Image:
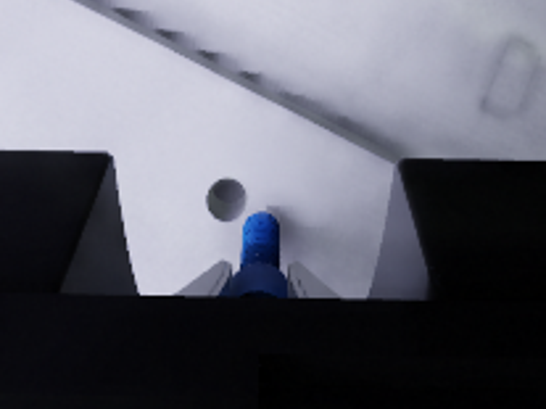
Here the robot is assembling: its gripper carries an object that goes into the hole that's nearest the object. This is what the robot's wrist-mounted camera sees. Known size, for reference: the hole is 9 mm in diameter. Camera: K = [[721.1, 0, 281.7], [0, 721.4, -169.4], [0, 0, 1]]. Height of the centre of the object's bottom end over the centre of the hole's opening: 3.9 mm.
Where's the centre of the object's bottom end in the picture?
(261, 227)
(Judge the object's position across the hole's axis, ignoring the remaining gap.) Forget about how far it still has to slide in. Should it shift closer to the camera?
Yes
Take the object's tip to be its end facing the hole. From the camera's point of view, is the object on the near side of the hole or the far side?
The far side.
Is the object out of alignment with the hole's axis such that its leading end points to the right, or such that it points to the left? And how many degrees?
0 degrees
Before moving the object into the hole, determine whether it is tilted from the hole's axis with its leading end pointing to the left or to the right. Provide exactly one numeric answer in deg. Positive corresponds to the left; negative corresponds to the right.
0
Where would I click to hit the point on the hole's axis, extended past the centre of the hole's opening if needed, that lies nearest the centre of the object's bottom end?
(226, 205)
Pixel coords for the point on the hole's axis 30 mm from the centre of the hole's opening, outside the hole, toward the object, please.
(219, 249)
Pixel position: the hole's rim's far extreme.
(225, 221)
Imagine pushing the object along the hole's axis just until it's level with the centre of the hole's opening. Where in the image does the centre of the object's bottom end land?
(261, 221)
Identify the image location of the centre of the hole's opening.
(227, 200)
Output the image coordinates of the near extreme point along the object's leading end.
(262, 209)
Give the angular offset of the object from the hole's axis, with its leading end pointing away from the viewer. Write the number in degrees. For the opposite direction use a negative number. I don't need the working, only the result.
-16
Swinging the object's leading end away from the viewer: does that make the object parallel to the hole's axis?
Yes
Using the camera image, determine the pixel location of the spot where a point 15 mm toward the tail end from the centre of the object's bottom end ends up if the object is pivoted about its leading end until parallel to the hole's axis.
(261, 253)
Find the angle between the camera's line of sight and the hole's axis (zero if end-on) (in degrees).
16
